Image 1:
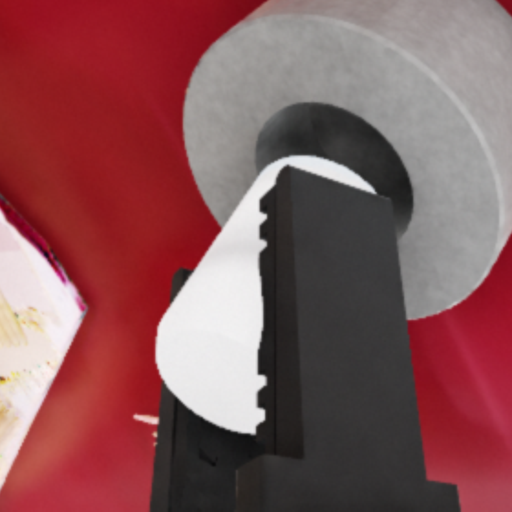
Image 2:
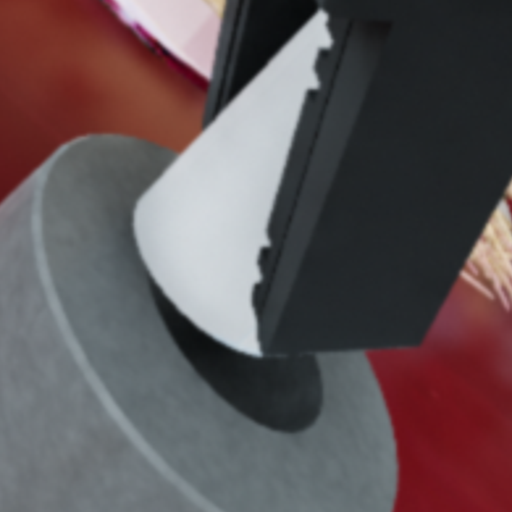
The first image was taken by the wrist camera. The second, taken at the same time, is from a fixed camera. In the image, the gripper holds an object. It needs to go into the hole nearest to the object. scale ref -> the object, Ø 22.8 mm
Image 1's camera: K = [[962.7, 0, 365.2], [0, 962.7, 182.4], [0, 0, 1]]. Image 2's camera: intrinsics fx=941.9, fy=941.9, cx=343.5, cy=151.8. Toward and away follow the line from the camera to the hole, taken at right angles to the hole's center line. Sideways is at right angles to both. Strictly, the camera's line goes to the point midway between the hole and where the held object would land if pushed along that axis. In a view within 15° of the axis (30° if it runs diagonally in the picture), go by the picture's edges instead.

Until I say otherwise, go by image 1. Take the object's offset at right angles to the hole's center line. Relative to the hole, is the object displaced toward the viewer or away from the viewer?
Away from the viewer
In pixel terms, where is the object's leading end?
(322, 218)
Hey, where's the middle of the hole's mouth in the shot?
(331, 182)
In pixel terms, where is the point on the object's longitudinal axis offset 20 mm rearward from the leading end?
(264, 313)
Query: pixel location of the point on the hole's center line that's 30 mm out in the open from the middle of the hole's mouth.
(219, 312)
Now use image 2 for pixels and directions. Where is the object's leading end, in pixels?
(221, 267)
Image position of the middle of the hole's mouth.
(239, 321)
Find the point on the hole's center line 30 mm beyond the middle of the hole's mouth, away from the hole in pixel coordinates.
(458, 145)
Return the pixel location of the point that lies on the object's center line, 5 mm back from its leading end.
(251, 237)
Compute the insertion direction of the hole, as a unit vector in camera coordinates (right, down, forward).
[-0.74, 0.62, 0.27]
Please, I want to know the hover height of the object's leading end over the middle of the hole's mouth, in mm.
1.6
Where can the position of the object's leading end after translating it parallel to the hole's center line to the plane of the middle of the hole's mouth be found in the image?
(211, 276)
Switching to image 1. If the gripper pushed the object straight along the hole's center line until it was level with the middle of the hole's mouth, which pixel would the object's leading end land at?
(326, 212)
